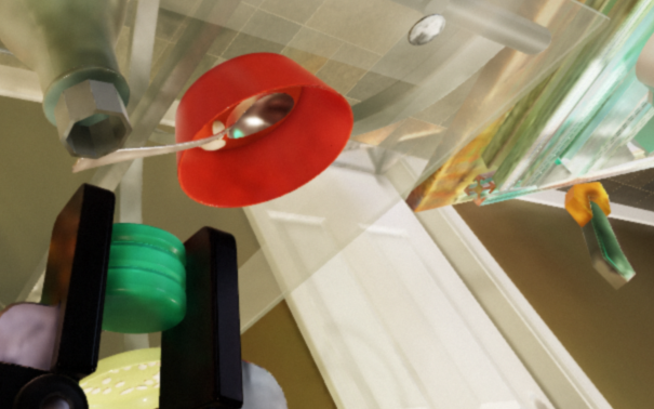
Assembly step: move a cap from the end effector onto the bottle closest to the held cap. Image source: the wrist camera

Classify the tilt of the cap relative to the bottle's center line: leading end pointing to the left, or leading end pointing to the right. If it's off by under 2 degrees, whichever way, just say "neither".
Right
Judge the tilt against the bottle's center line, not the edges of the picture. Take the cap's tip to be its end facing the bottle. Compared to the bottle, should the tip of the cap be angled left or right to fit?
Left.
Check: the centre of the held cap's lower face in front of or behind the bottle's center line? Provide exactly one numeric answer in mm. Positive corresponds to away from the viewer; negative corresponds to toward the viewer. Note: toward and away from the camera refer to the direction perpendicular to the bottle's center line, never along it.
0.1
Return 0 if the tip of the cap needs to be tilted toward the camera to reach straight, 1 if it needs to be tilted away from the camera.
1
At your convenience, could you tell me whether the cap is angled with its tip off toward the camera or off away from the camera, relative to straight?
Toward
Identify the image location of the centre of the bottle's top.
[96, 135]
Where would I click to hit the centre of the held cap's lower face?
[130, 249]
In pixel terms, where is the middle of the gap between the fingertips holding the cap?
[144, 226]
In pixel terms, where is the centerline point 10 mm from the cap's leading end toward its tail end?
[128, 290]
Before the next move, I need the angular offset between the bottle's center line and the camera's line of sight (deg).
48 degrees
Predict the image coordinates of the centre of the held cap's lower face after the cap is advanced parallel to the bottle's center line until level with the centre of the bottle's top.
[97, 135]
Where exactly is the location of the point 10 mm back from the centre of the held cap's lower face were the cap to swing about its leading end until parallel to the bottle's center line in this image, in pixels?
[141, 288]
